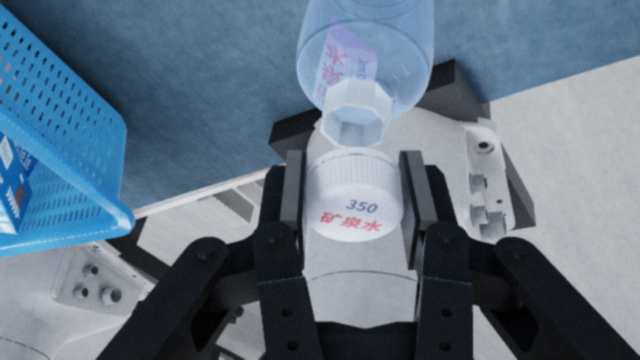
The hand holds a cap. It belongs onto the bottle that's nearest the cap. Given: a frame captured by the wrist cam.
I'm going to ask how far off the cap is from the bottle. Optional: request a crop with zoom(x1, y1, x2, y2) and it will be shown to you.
zoom(280, 50, 490, 260)
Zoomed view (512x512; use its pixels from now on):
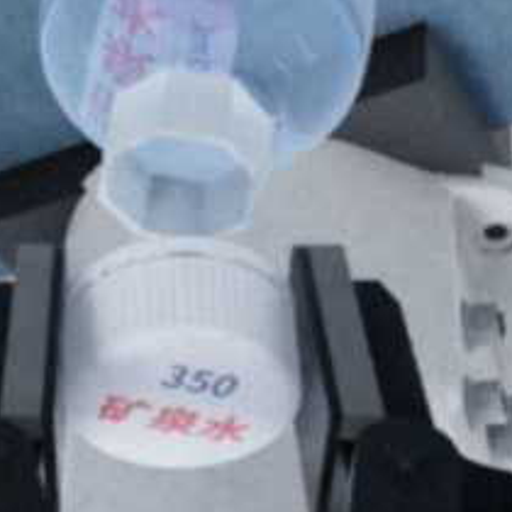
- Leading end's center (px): (178,311)
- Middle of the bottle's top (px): (180,190)
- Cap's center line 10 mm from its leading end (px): (181,367)
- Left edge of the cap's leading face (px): (64,308)
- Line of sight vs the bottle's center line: 48°
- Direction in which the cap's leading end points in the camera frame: [0.00, -0.78, 0.63]
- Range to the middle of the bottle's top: 20.7 cm
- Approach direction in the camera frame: [0.14, -0.80, 0.58]
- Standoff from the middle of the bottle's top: 25.5 mm
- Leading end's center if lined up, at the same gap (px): (161,319)
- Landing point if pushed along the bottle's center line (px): (196,181)
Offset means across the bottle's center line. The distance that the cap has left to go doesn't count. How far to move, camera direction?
2.4 mm away from the camera.
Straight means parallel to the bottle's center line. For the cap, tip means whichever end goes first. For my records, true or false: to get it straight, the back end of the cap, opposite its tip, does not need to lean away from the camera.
False
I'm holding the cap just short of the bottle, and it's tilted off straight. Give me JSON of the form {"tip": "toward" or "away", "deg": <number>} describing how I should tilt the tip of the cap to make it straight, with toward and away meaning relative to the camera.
{"tip": "toward", "deg": 3}
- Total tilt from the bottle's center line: 9°
